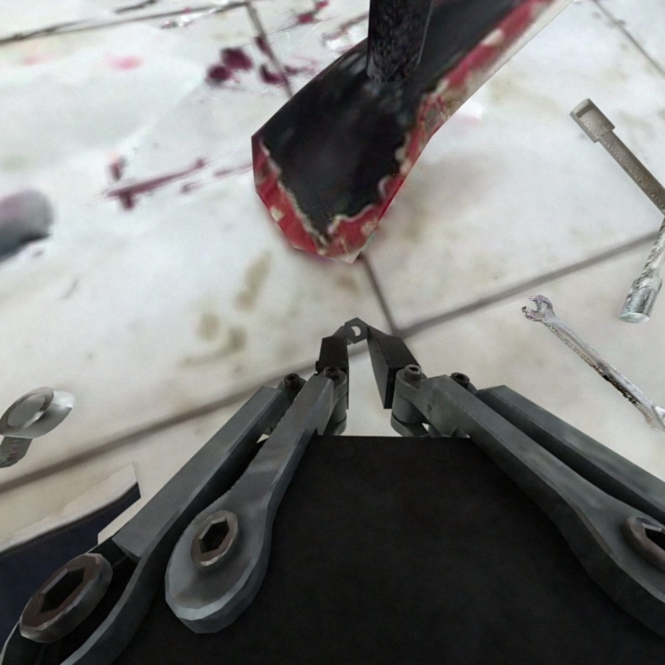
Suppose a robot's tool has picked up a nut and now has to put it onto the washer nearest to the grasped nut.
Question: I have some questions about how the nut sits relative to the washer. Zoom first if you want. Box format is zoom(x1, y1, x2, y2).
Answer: zoom(300, 290, 400, 390)
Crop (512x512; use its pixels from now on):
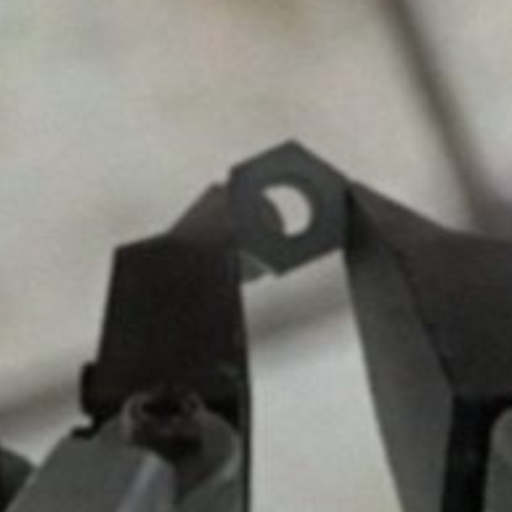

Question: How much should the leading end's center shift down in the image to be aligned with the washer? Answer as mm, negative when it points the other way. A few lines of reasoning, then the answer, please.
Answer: Leading end at (282, 213), washer at (235, 233)
Gap along the axis ≈ 25.3 mm
Pushed straight on, it lands at (258, 246)
Its miss has a component of 13.3 px down in the image
Scale that way ≈ 6.31 px/mm
Offset = 13.3 / 6.31 = 2.1 mm
So: -2.1

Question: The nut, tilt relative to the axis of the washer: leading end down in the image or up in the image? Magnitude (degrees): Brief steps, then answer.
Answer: Leading end at (282, 213)
10 mm back along its center line: (289, 203)
If it were straight, that would be at (294, 196)
The difference has a component of 6.8 px down in the image
At about 8.04 px/mm, that's 6.8 / 8.04 = 0.8 mm
Its top leans asin(0.8 / 10) = 5° that way, so its leading end points up in the image
So: 5° up
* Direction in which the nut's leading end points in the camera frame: [0.03, 0.12, 0.99]
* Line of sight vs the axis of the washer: 12°
